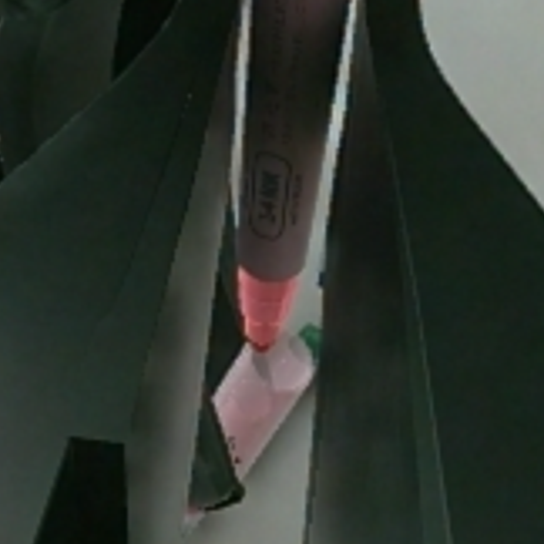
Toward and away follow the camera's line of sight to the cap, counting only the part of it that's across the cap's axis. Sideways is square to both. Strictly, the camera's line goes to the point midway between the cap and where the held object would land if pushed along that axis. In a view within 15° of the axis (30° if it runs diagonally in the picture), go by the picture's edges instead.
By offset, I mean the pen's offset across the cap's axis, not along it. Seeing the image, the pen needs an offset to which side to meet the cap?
The right

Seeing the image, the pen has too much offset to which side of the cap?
The left

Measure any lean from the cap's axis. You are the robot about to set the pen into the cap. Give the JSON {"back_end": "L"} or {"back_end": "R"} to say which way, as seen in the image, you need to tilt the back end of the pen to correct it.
{"back_end": "R"}
